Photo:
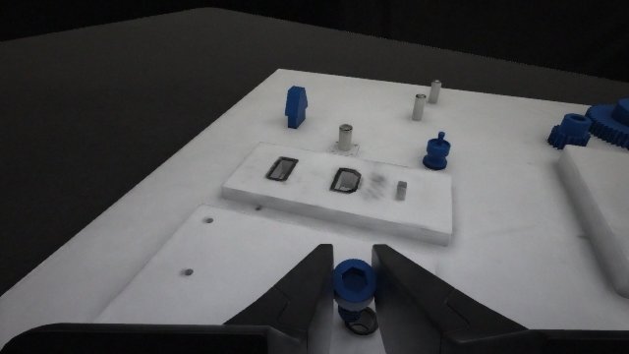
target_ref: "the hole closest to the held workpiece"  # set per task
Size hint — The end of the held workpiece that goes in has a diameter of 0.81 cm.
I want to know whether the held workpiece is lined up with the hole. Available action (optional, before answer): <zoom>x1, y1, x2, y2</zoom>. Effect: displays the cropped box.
<zoom>290, 200, 440, 350</zoom>
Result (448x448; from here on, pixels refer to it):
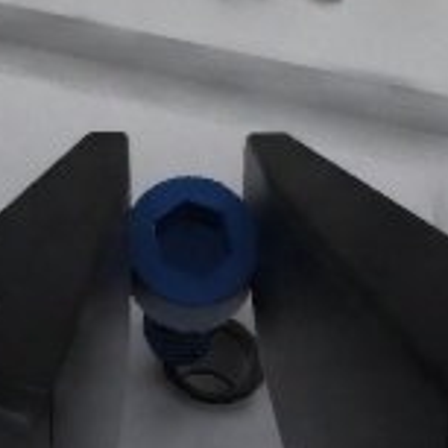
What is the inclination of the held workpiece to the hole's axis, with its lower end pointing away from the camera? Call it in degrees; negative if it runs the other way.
19
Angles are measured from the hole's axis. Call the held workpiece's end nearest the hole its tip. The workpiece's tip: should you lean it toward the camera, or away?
toward
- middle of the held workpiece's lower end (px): (178, 329)
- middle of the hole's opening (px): (211, 357)
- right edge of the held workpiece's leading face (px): (214, 336)
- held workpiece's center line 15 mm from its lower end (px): (185, 284)
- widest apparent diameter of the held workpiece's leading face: 75 px
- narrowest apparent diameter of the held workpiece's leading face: 70 px
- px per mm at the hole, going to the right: 8.8
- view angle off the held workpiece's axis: 17 deg
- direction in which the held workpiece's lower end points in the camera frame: [0.03, 0.60, 0.80]
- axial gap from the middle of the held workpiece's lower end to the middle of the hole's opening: 4.4 mm
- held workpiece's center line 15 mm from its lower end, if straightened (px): (189, 242)
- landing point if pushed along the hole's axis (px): (175, 352)
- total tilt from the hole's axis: 19 deg
